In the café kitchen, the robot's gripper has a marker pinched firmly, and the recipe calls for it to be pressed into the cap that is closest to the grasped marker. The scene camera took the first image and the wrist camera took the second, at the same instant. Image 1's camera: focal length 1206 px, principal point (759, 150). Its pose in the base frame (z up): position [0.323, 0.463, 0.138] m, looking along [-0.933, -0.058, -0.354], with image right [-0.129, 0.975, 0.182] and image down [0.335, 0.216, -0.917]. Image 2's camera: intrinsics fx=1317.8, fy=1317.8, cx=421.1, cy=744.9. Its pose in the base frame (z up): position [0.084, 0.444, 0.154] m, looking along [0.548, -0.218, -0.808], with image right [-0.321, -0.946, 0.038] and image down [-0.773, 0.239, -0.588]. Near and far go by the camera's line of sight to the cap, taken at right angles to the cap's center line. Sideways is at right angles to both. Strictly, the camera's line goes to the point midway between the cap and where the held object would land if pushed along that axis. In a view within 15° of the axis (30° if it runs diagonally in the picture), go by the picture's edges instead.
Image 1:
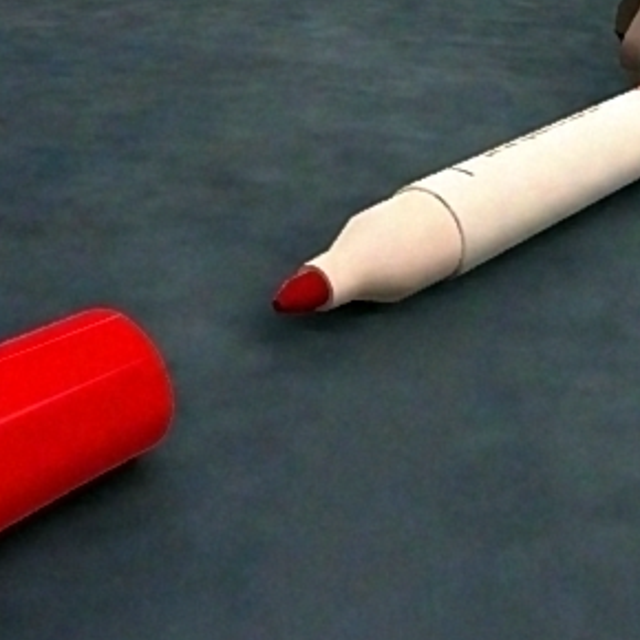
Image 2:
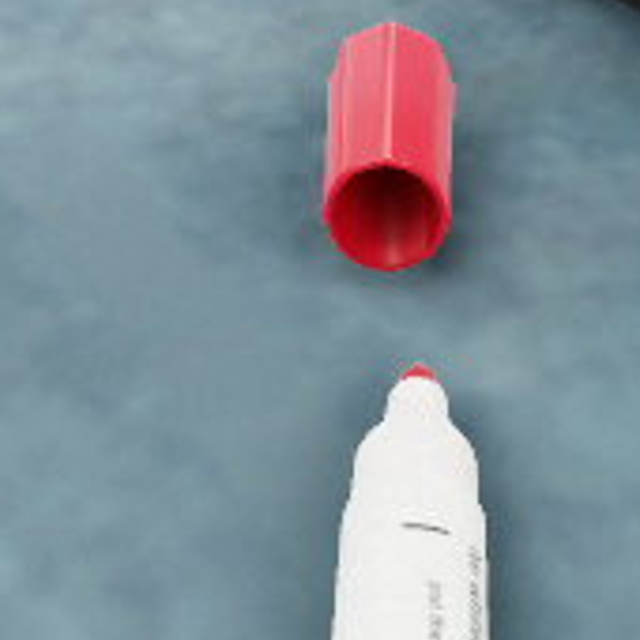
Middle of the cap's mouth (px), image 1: (121, 377)
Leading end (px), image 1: (277, 306)
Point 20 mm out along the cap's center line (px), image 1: (275, 307)
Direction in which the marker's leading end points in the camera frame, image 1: [-0.46, 0.27, -0.85]
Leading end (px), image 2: (418, 368)
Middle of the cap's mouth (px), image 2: (386, 217)
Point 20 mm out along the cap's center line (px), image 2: (382, 318)
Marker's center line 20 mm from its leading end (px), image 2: (415, 486)
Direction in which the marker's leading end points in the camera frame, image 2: [0.02, -0.79, 0.62]
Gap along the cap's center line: 24 mm
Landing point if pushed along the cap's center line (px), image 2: (419, 243)
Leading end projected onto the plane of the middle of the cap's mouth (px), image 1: (93, 389)

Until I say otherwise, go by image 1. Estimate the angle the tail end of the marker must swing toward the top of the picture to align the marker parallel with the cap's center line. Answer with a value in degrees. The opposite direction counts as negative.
-1

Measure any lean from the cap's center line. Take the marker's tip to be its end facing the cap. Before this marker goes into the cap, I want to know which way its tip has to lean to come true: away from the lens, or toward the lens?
Toward the lens

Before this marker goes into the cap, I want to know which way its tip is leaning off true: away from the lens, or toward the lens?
Away from the lens

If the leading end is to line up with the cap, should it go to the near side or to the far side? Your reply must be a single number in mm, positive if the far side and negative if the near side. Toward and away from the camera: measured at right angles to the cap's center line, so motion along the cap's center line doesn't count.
-5

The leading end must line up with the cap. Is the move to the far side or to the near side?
Near side

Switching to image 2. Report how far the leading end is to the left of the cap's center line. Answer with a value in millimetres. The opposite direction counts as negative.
-4
